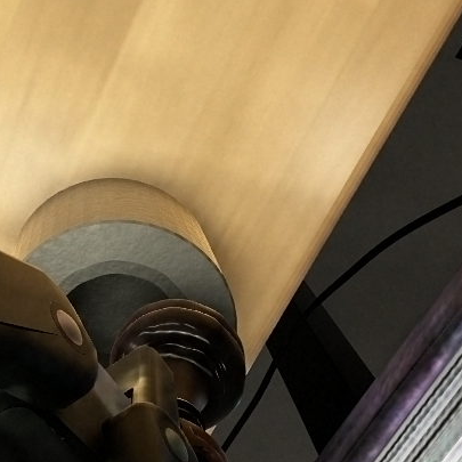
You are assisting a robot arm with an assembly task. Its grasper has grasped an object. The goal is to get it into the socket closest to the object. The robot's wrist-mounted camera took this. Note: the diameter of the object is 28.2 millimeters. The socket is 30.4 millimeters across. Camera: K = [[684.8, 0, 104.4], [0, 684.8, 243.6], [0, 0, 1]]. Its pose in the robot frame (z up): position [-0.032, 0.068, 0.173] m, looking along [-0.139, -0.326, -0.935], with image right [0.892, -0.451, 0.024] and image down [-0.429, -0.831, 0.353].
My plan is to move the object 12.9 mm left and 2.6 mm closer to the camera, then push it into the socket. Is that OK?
No. Swing the object's tail end 10° right and 4° farther from the camera, pivoting on its leading end. Then make that move, and push it straight in.

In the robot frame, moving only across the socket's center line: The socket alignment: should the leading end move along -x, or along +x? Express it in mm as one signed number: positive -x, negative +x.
11.5

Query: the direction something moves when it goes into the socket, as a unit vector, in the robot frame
[0.00, 0.00, -1.00]

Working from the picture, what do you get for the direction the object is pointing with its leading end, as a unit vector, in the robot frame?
[0.14, -0.11, -0.98]

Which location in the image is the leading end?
(178, 356)

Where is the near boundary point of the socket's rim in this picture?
(105, 274)

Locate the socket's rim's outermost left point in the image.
(49, 346)

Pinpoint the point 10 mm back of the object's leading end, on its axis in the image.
(175, 379)

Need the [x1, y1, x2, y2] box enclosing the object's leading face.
[114, 296, 244, 412]

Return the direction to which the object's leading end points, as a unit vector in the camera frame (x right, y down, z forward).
[0.15, -0.31, 0.94]

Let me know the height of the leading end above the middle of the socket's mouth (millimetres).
8.9

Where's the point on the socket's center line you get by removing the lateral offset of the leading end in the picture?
(117, 355)

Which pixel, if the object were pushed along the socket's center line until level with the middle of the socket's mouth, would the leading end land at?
(173, 336)

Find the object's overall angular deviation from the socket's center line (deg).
10
